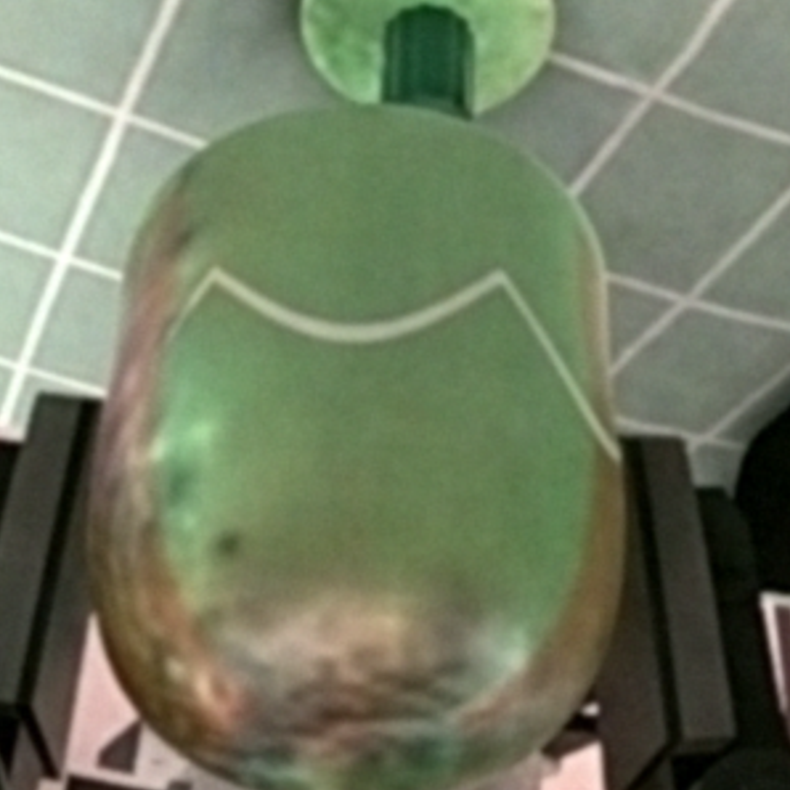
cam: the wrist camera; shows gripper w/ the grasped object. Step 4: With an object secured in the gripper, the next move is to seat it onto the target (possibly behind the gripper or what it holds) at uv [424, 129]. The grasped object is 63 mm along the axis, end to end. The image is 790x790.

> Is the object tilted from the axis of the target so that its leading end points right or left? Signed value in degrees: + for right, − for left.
-2
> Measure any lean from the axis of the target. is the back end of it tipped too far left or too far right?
right
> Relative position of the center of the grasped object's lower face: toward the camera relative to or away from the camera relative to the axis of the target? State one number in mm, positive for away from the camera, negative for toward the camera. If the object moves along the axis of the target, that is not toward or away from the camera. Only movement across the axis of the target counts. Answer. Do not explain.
4
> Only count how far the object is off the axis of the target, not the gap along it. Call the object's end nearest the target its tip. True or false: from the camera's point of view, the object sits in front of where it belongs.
False
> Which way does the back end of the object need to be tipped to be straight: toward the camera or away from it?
The back end needs to be tipped away from the camera.
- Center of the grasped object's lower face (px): (363, 305)
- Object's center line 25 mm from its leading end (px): (359, 452)
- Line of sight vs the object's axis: 40°
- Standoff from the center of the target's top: 27 mm
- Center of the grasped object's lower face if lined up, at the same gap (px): (419, 288)
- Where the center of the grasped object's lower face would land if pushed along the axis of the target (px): (374, 148)
